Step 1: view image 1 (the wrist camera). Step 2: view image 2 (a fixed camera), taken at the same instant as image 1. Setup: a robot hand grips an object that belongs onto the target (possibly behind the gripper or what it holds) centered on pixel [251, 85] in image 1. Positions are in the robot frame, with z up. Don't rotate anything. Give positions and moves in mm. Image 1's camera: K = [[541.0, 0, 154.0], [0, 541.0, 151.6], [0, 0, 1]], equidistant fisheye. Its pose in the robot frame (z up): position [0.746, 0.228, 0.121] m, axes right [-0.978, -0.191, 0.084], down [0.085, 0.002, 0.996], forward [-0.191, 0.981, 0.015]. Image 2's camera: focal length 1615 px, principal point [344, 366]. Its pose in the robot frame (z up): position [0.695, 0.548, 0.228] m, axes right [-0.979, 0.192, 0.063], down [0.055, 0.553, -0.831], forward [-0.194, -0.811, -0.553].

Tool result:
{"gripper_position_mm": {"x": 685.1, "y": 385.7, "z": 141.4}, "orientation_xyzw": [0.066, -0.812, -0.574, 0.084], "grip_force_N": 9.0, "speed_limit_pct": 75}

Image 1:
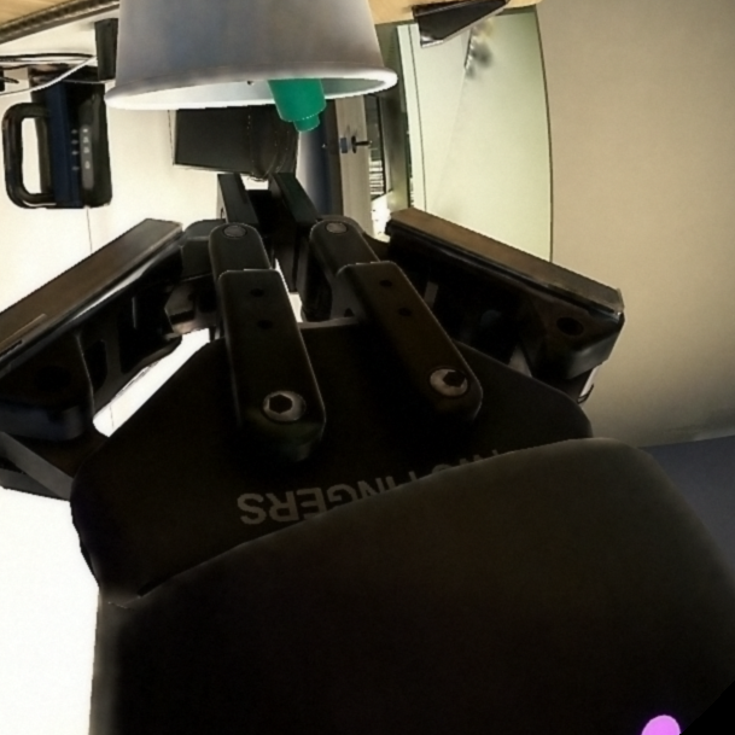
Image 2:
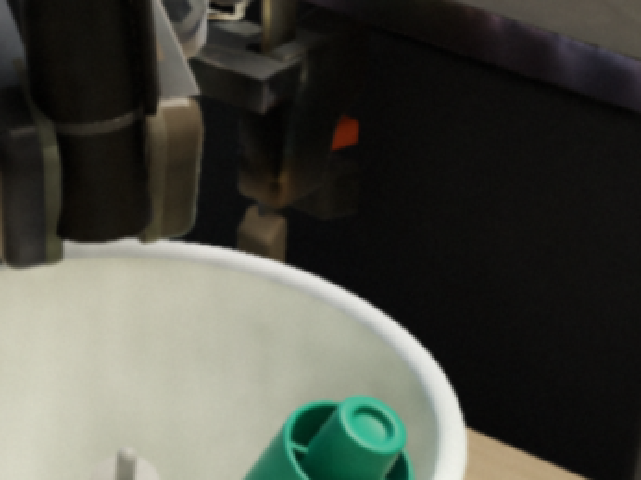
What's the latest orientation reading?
[0.066, -0.812, -0.574, 0.084]
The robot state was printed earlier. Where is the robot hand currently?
{"x": 685.1, "y": 385.7, "z": 141.4}
